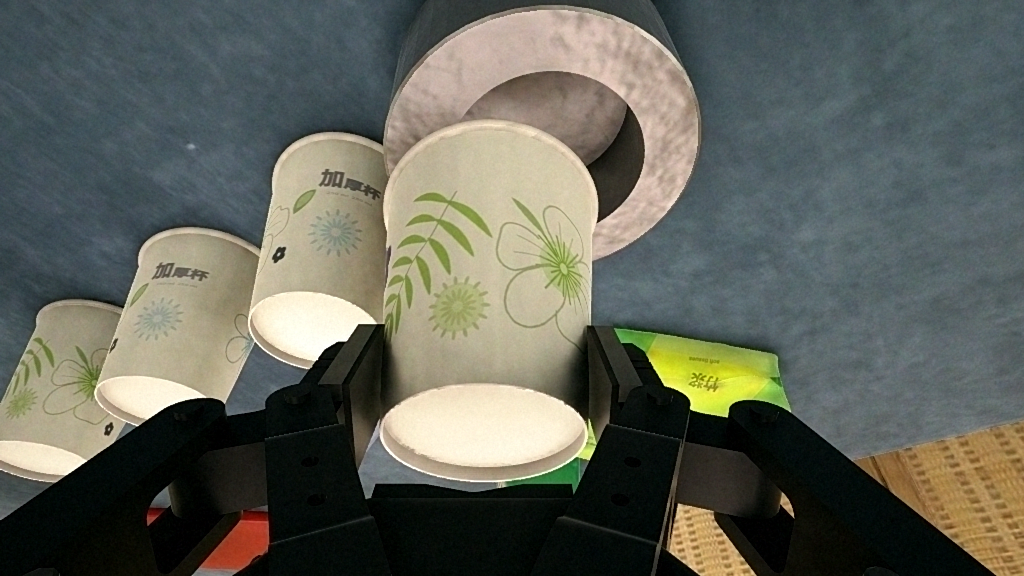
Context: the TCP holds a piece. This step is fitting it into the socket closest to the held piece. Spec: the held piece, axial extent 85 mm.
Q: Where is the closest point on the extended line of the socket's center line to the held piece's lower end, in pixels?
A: (546, 210)
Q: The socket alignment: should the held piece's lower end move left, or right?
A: Right
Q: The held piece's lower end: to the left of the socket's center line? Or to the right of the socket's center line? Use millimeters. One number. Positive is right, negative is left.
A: -20.6
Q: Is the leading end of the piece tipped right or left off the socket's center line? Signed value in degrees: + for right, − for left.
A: +1
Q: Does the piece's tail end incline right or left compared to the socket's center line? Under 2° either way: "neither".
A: neither
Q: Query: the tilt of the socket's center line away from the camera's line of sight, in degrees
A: 37
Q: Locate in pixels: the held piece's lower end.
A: (487, 212)
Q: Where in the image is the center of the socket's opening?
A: (542, 166)
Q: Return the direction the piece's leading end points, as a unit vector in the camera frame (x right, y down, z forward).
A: [-0.01, -0.75, 0.66]
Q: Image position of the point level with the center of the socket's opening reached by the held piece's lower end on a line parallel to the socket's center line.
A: (487, 168)
